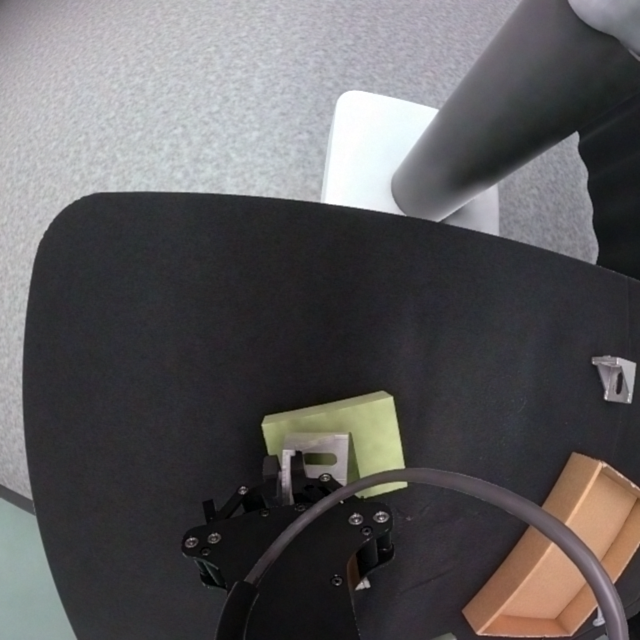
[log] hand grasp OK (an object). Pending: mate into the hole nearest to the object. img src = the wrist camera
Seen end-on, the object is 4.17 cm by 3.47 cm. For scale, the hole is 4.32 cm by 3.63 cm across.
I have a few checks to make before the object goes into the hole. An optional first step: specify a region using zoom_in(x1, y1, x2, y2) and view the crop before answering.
zoom_in(230, 370, 380, 520)
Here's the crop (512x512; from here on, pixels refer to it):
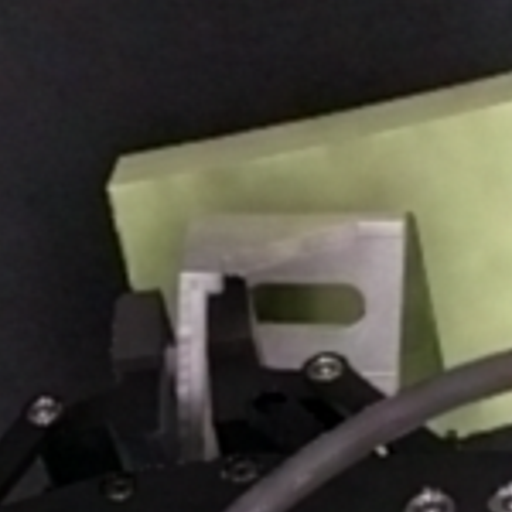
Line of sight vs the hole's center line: 22°
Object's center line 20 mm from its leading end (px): (296, 332)
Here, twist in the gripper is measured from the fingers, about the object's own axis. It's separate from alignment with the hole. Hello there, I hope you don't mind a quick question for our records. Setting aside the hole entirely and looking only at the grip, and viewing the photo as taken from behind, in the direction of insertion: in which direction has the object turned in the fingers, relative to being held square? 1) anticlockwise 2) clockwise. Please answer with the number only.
2
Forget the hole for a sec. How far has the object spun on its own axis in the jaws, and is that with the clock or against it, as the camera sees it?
12 degrees with the clock
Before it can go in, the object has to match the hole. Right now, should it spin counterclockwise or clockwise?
counterclockwise
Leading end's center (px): (291, 295)
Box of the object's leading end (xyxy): [194, 273, 387, 314]
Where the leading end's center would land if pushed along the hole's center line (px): (290, 291)
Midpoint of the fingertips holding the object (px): (191, 323)
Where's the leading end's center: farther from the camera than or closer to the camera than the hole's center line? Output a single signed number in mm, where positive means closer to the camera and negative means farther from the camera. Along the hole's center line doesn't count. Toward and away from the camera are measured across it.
7.2
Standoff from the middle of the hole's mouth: 2.5 mm
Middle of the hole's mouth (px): (321, 320)
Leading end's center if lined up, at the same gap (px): (322, 325)
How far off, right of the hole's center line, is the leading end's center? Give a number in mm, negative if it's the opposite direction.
-4.8
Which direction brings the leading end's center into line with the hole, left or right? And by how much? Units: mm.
4.8 mm right
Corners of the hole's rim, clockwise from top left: (189, 257), (414, 210), (447, 377), (231, 423)
